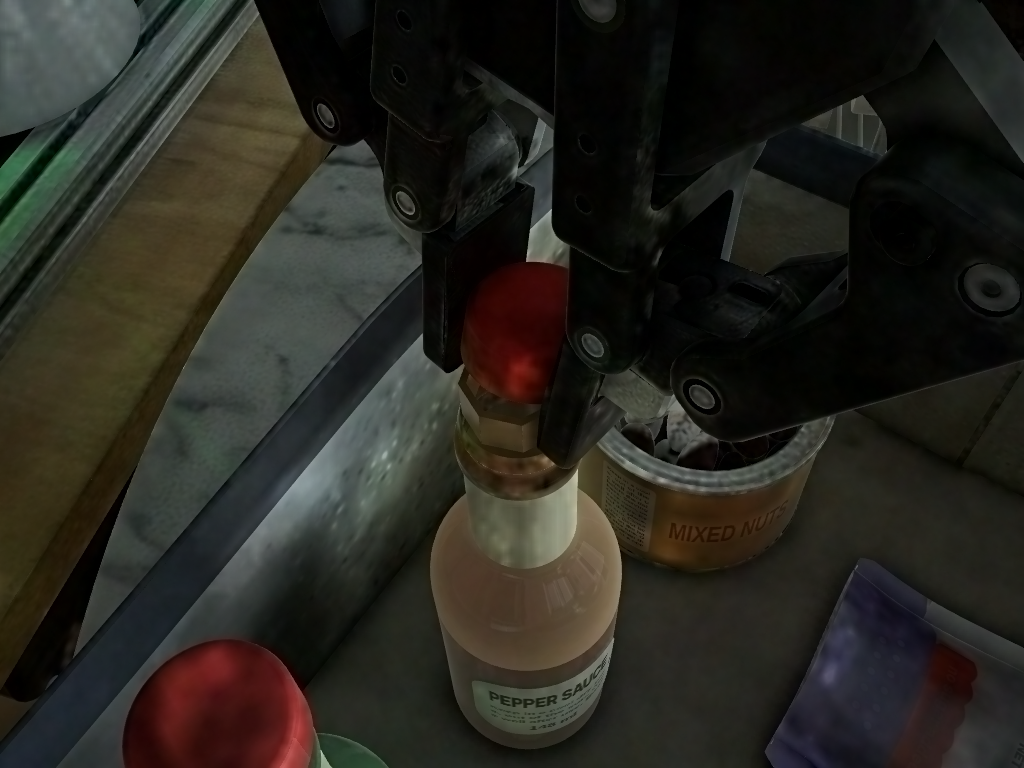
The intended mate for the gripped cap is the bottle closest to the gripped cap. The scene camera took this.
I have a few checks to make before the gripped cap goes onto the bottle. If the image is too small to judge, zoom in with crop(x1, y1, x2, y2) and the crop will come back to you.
crop(400, 250, 660, 510)
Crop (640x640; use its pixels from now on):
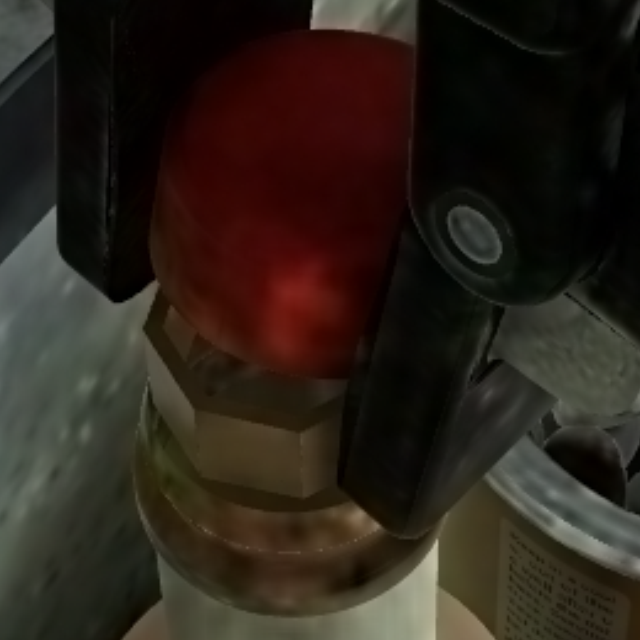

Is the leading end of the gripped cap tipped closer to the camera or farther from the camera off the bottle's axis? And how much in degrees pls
1° closer

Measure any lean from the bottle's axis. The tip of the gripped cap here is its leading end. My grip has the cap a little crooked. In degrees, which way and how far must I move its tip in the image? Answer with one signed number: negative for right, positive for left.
-6°

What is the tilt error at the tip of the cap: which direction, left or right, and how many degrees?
Left, 6°

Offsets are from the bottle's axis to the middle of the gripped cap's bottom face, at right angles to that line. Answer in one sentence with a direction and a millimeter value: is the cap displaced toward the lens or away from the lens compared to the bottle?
It is displaced 4.1 mm away from the lens.

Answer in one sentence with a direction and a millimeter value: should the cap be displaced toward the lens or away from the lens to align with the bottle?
It should be displaced 4.1 mm toward the lens.
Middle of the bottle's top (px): (281, 313)
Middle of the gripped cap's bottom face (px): (321, 252)
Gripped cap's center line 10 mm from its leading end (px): (332, 168)
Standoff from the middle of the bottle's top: 1.9 mm
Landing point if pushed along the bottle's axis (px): (321, 266)
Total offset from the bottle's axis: 5.2 mm
